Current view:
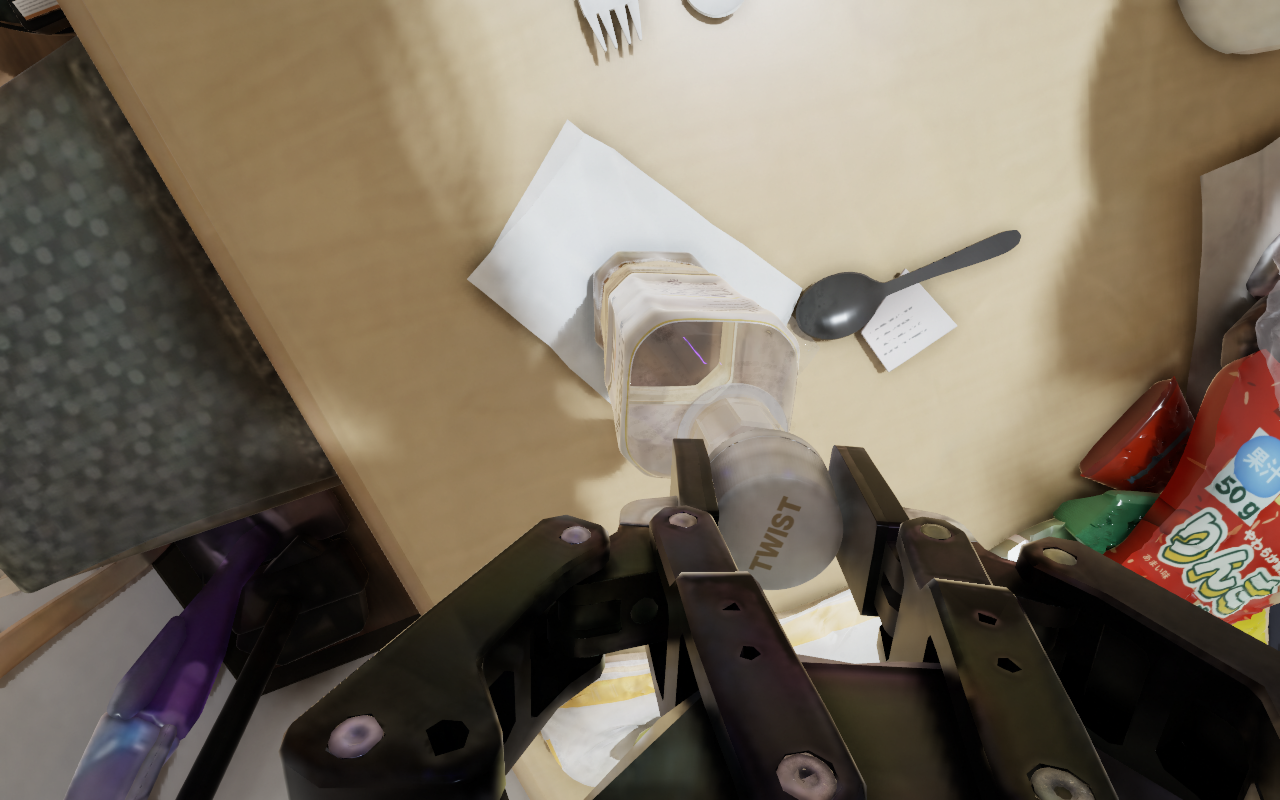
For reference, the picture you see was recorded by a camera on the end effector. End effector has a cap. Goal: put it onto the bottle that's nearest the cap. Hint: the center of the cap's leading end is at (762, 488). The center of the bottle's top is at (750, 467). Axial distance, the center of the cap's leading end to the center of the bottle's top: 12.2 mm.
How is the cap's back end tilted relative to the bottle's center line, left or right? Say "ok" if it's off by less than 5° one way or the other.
left

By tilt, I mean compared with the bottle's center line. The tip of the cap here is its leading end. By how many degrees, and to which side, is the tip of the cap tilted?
8° to the right

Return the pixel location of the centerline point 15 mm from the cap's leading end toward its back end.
(771, 520)

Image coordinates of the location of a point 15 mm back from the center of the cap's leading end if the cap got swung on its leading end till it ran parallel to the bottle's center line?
(780, 518)

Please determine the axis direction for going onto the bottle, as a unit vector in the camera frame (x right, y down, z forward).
[-0.11, -0.32, 0.94]

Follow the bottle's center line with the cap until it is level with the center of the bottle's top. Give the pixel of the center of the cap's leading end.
(749, 467)
